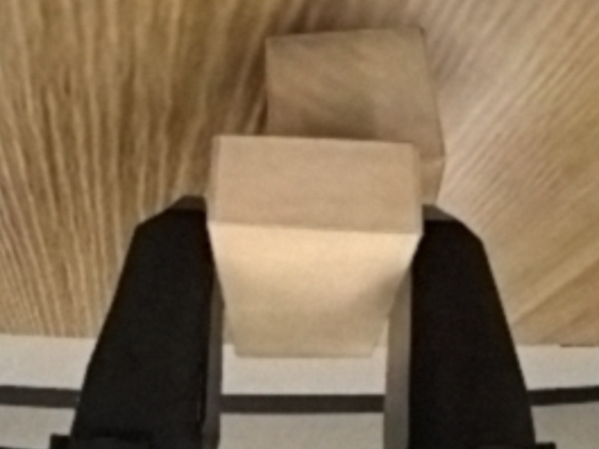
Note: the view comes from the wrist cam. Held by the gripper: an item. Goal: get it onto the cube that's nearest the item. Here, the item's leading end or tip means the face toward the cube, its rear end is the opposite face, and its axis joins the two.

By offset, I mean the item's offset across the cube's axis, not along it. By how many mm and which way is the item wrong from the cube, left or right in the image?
9.1 mm left

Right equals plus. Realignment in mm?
9.1 mm

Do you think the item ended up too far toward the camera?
Yes

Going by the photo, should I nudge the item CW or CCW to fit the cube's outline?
Nudge it 5° CCW.

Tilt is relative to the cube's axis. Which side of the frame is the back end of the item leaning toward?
Left

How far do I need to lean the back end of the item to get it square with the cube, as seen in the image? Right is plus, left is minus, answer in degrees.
4°

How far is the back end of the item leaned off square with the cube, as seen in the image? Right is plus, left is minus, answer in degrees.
-4°
